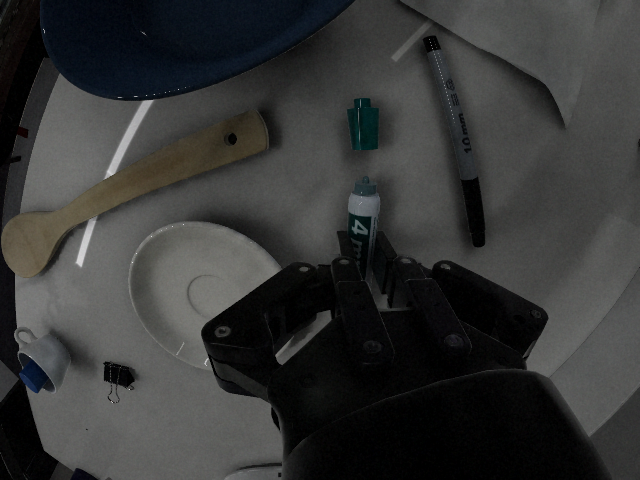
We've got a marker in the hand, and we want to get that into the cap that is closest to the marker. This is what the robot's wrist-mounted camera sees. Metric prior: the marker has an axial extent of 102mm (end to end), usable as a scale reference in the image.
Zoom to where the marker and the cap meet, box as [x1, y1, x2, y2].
[270, 110, 430, 270]
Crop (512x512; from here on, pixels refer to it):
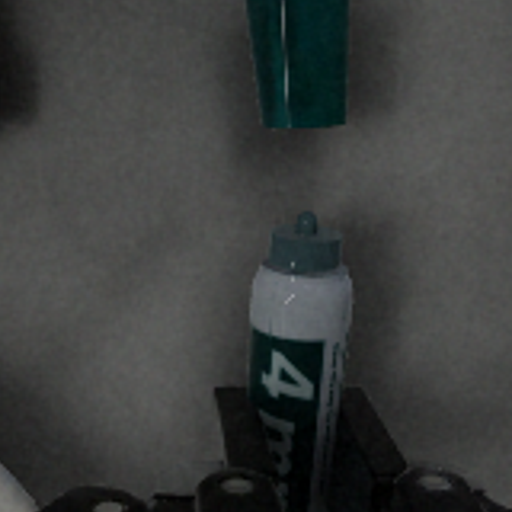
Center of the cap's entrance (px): x=304, y=125
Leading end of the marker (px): x=307, y=211
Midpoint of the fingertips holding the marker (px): x=284, y=434
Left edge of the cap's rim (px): x=265, y=126
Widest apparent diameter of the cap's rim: 77 px
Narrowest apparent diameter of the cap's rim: 6 px
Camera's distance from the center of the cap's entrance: 16.1 cm
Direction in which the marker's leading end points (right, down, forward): [0.02, -0.91, -0.42]
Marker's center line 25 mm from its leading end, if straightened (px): x=312, y=352
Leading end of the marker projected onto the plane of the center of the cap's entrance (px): x=304, y=128
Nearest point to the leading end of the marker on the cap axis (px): x=308, y=204
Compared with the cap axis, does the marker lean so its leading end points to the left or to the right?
Right
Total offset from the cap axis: 7.0 mm
